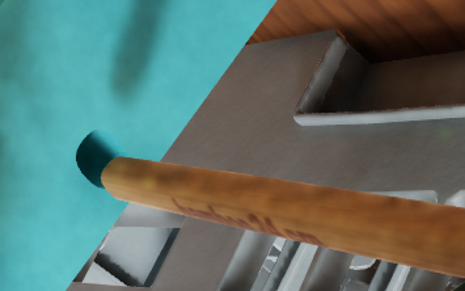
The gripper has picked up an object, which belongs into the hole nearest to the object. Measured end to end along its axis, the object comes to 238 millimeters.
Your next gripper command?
Swing the object's tail end 6° toward the top of the picture and 7° further from the camera, pivoting on its leading end. Move the object 3.6 mm toward the top of the picture and 3.2 mm further from the camera. Then slide it straight in.

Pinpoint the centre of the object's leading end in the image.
(118, 177)

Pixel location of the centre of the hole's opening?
(102, 158)

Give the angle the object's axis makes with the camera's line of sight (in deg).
24

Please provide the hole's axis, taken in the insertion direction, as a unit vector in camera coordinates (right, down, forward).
[-0.52, 0.00, 0.85]

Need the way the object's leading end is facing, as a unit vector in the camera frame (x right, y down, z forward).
[-0.42, -0.12, 0.90]

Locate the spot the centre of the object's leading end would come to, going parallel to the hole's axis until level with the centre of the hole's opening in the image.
(88, 180)

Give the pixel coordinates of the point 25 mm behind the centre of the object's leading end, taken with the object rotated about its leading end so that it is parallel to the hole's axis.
(196, 170)
